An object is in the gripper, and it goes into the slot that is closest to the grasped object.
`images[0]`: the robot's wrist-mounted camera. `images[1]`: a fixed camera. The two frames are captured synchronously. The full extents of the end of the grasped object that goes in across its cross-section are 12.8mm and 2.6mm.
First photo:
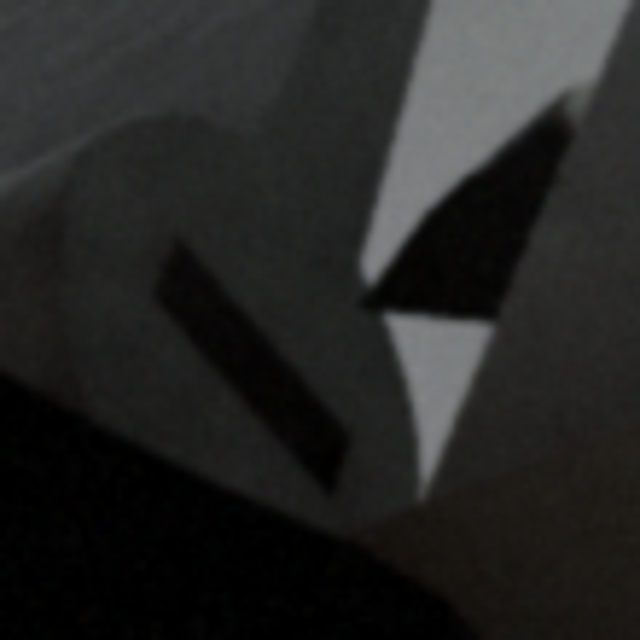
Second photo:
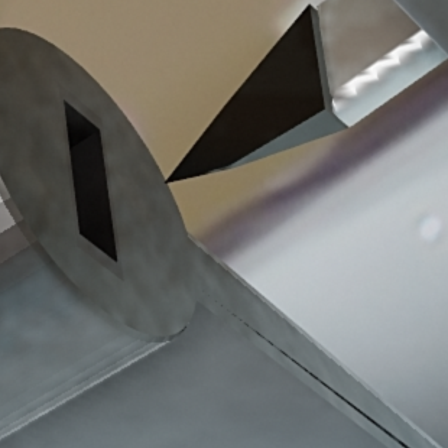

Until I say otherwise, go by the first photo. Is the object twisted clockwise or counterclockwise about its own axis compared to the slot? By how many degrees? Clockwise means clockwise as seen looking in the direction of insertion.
6° clockwise
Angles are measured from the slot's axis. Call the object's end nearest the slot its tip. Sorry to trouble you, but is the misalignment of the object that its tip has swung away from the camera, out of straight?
Yes
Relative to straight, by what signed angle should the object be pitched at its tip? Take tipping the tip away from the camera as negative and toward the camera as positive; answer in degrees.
+4°
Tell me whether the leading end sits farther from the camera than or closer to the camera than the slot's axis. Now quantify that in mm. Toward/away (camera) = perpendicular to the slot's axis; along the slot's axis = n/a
4 mm farther
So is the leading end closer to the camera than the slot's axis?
No
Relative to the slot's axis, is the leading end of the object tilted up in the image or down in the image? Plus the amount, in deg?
3° up
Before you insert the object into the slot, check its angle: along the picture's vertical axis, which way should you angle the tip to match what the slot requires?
Down
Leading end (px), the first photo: [355, 309]
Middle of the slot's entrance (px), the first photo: [255, 369]
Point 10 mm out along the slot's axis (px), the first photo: [415, 297]
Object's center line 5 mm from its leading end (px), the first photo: [433, 279]
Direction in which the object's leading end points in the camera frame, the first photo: [-0.83, 0.35, 0.43]
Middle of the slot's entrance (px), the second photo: [90, 179]
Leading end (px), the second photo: [163, 184]
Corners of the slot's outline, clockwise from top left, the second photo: [63, 99], [99, 129], [117, 263], [79, 233]
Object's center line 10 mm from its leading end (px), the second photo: [258, 115]
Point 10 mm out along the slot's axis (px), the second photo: [189, 116]
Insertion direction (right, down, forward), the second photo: [-0.78, 0.47, 0.41]
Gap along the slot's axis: 5 mm
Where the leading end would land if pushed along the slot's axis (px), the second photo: [118, 211]
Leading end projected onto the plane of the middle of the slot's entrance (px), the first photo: [284, 341]
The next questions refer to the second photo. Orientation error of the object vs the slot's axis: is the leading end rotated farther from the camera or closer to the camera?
Farther
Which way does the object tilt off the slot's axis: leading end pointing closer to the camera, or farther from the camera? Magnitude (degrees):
4° farther
